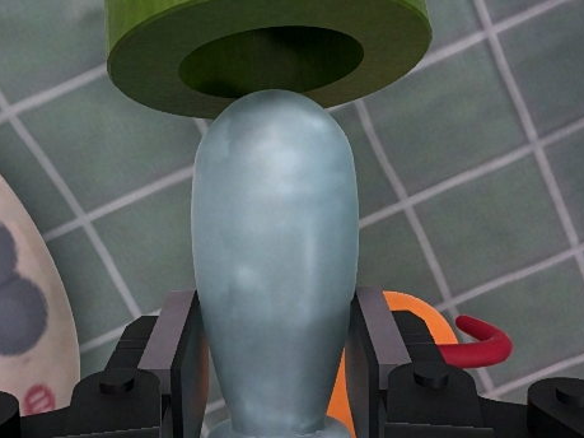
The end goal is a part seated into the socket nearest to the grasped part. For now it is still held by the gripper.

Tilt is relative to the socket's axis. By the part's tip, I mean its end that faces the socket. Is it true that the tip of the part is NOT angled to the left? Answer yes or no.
yes
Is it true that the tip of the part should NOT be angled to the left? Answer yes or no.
no
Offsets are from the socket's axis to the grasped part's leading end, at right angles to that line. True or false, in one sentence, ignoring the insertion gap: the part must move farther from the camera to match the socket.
False, it must not move farther from the camera.
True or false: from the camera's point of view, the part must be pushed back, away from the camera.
False
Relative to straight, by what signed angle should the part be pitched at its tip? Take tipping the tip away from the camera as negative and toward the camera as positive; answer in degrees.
-12°
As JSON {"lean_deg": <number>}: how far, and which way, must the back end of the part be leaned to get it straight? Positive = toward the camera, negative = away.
{"lean_deg": 12}
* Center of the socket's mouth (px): (271, 66)
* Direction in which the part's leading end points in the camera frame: [-0.02, -0.99, 0.10]
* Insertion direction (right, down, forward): [-0.11, -0.94, 0.31]
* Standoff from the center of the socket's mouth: 4.1 mm
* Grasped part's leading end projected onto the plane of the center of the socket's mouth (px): (271, 70)
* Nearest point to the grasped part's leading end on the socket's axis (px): (273, 85)
